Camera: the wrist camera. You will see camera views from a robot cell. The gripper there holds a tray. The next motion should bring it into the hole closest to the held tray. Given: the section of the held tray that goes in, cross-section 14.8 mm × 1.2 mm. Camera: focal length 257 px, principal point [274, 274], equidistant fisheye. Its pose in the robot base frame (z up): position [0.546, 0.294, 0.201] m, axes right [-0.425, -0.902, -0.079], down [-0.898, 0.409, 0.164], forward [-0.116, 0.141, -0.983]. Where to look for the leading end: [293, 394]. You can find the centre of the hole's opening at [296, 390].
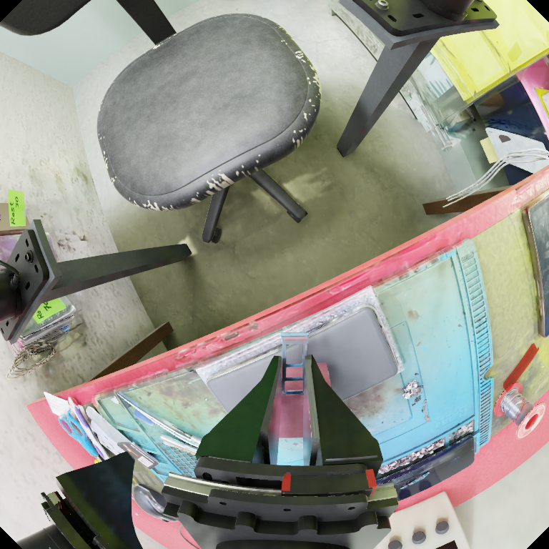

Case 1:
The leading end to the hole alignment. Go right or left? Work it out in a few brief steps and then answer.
Leading end at [293, 394], hole at [296, 390]
Gap along the axis ≈ 2.9 mm
Pushed straight in, it lands at [293, 397]
Its miss has a component of 3.0 px left
Scale that way ≈ 1.54 px/mm
Offset = 3.0 / 1.54 = 1.9 mm
Final answer: right
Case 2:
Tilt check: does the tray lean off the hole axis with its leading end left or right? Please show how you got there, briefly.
Leading end at [293, 394]
30 mm back along its center line: [294, 351]
If it were straight, that would be at [291, 353]
The difference has a component of 3.4 px right
At about 1.7 px/mm, that's 3.4 / 1.7 = 2.0 mm
Its back end leans asin(2.0 / 30) = 4° that way, so its leading end points left
Final answer: left
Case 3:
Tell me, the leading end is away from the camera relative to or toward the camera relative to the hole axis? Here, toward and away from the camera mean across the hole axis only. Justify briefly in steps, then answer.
Leading end at [293, 394], hole at [296, 390]
Gap along the axis ≈ 2.9 mm
Pushed straight in, it lands at [293, 397]
Its miss has a component of 6.5 px toward the camera
Scale that way ≈ 0.87 px/mm
Offset = 6.5 / 0.87 = 7.5 mm
Final answer: toward
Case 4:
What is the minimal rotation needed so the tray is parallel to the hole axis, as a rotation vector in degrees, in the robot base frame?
[-1, -3, 4]
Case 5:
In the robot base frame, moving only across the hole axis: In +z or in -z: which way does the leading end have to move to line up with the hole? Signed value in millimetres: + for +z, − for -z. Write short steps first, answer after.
Move right ≈ 2.0 mm, along [-0.36, -0.93, -0.04]
Move away from the camera ≈ 7.4 mm, along [0.01, 0.04, -1.00]
z: 2.0 × -0.04 + 7.4 × -1.0 = -7.5 mm
Final answer: -7.5
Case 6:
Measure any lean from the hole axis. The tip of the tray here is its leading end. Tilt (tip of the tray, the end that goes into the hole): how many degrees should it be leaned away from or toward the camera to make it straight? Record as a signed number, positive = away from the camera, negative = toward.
3°
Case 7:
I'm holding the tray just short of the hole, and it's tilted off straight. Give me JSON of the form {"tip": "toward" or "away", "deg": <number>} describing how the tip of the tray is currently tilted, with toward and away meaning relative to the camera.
{"tip": "toward", "deg": 3}
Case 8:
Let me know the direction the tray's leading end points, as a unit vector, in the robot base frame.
[-0.91, 0.42, 0.05]
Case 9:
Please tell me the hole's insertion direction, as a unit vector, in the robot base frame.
[-0.93, 0.36, 0.00]
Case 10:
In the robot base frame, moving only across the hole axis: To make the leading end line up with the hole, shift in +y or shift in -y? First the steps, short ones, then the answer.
Move right ≈ 2.0 mm, along [-0.36, -0.93, -0.04]
Move away from the camera ≈ 7.4 mm, along [0.01, 0.04, -1.00]
y: 2.0 × -0.93 + 7.4 × 0.04 = -1.6 mm
Final answer: -y
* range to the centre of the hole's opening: 17.6 cm
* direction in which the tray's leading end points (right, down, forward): [0.01, 0.99, 0.11]
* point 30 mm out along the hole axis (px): [294, 351]
